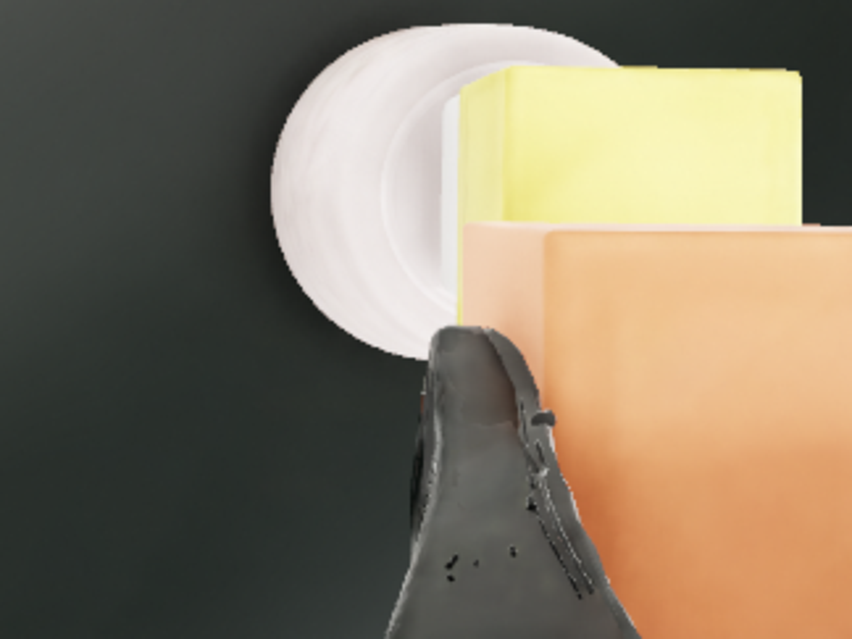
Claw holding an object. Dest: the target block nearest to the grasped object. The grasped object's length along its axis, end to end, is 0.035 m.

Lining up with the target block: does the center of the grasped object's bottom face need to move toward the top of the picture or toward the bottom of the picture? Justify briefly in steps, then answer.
Leading end at (630, 392), target block at (652, 214)
Gap along the axis ≈ 17.1 mm
Pushed straight on, it lands at (586, 369)
Its miss has a component of 166.4 px toward the bottom of the picture
Scale that way ≈ 8.58 px/mm
Offset = 166.4 / 8.58 = 19.4 mm
Answer: up

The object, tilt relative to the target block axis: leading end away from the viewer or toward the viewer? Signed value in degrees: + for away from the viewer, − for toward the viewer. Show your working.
If it were straight, the object would be seen about 18° from end-on
It's seen about 19° from end-on
Its tail end leans 19 - 18 = 1° away from the viewer, so its leading end points toward the viewer
Answer: -1

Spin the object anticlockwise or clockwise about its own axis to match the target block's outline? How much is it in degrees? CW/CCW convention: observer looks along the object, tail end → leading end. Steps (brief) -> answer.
Across its leading end, its midline runs from (629, 223) to (632, 564)
Matched to the target block, that would run from (631, 223) to (629, 564)
So it's rolled about 1° anticlockwise
Answer: 1 degree clockwise

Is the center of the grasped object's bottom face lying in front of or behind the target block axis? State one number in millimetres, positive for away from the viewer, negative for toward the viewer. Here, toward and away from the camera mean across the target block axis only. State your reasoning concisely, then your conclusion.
Leading end at (630, 392), target block at (652, 214)
Gap along the axis ≈ 17.1 mm
Pushed straight on, it lands at (586, 369)
Its miss has a component of 23.2 px toward the viewer
Scale that way ≈ 8.74 px/mm
Offset = 23.2 / 8.74 = 2.7 mm
Answer: -2.7

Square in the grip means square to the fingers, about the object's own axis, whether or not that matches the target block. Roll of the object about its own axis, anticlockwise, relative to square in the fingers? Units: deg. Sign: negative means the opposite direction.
1

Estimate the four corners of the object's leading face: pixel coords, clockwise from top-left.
(460, 221), (799, 224), (805, 567), (460, 561)

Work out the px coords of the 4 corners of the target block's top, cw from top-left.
(503, 63), (805, 68), (804, 369), (499, 360)

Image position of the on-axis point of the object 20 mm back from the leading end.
(701, 426)

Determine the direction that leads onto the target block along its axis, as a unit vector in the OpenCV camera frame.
[0.05, 0.04, 1.00]

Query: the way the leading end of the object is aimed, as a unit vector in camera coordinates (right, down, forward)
[0.04, 0.05, 1.00]

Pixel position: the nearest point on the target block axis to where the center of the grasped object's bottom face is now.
(705, 218)

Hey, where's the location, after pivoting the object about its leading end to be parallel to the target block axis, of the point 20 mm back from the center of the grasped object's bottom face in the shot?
(698, 429)

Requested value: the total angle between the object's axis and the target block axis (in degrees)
1
